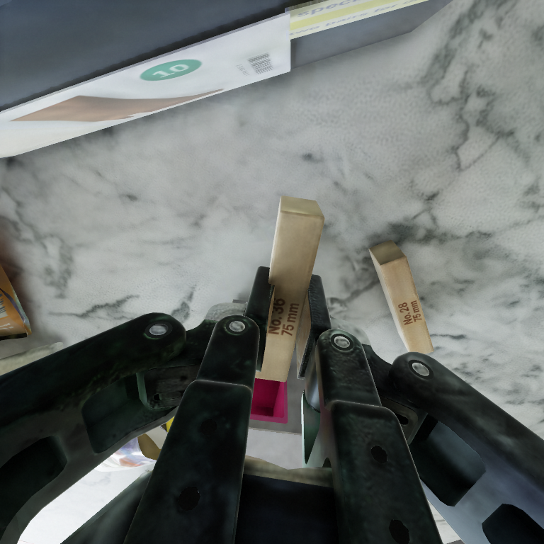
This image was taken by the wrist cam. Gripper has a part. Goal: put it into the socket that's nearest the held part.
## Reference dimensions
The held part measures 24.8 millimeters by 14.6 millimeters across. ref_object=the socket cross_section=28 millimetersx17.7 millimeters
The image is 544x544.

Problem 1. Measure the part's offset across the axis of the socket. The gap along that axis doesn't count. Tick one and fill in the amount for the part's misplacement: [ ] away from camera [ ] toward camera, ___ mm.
Away from camera, 5.2 mm
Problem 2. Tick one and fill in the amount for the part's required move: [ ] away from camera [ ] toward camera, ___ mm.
Toward camera, 5.2 mm
